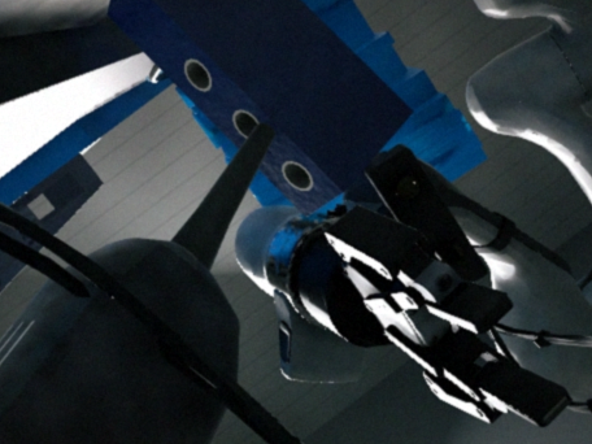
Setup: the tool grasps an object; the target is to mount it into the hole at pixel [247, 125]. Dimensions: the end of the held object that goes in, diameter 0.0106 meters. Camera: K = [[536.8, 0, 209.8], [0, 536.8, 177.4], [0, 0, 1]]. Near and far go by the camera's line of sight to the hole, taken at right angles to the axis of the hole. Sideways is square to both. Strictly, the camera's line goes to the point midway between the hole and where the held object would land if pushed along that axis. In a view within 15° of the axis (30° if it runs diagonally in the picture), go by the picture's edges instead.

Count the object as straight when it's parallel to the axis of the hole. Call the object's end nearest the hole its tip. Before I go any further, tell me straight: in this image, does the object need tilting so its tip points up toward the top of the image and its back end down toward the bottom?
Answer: No
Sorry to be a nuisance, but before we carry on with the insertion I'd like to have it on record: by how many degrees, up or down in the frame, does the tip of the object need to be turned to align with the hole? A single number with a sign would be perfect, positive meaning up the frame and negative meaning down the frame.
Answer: -11°
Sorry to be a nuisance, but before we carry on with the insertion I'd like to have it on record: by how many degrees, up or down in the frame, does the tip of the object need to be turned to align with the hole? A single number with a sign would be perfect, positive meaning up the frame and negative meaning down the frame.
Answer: -11°
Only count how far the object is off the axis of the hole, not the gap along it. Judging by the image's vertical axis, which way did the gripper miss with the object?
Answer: Down
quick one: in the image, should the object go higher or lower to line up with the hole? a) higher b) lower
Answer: a
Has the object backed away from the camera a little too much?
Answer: No
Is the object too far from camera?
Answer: No
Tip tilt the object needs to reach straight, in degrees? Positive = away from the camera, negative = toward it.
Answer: -9°
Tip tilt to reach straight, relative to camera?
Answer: 9° toward the camera.
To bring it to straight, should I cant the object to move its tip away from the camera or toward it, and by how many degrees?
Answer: Tip toward the camera, 9°
